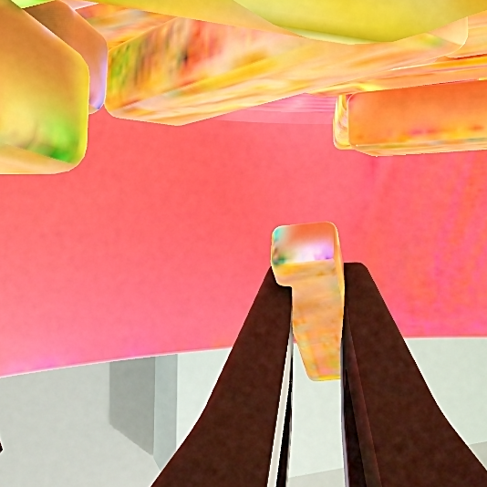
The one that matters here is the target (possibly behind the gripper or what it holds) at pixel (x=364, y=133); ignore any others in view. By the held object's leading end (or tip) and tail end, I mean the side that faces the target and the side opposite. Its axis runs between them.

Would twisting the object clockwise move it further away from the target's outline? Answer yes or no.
No
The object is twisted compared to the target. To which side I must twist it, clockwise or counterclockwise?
Clockwise
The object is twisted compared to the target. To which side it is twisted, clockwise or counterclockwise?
Counterclockwise
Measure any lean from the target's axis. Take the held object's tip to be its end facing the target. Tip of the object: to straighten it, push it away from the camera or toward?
Toward
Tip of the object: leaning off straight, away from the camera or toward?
Away
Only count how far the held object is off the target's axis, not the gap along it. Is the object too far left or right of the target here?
left
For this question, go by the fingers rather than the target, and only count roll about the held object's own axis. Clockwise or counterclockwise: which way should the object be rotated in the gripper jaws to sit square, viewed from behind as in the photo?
Clockwise
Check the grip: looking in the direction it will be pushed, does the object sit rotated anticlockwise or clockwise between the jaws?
It sits rotated anticlockwise between the jaws.
